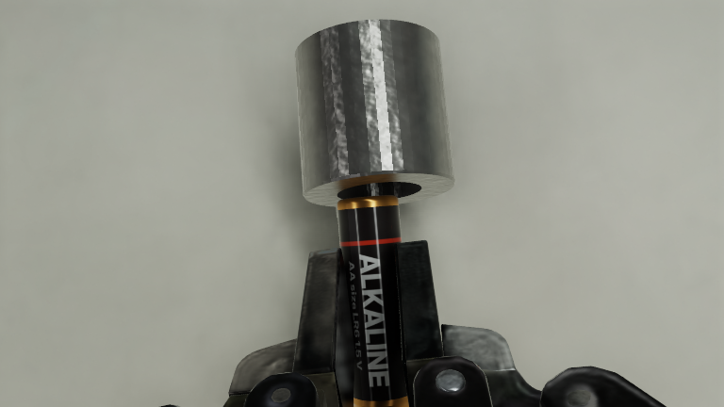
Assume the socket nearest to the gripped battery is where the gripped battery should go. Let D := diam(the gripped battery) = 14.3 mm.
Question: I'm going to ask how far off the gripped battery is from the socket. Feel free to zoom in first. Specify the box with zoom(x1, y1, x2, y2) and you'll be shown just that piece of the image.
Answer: zoom(230, 90, 540, 400)
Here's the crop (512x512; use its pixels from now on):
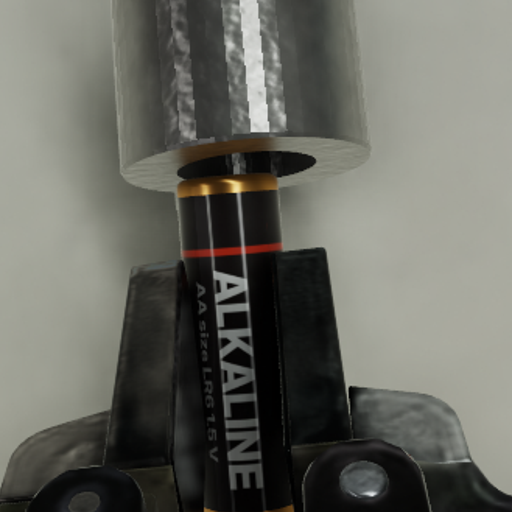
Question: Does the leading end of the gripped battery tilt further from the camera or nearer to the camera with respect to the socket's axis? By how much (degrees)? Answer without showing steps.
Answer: 10° nearer
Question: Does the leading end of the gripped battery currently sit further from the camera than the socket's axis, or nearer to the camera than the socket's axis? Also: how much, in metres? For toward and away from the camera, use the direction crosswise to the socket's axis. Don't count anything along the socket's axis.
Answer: 0.0017 m nearer
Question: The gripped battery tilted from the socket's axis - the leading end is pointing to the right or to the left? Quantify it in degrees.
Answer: 0°
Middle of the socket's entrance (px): (246, 168)
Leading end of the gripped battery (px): (226, 176)
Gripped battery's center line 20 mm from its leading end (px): (238, 322)
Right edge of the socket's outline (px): (317, 161)
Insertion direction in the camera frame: [-0.08, -0.98, 0.19]
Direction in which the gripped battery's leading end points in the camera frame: [-0.08, -1.00, 0.03]
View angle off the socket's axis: 78°
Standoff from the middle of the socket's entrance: 0.0014 m
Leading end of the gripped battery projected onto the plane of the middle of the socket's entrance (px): (225, 167)
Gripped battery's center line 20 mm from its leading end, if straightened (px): (238, 322)
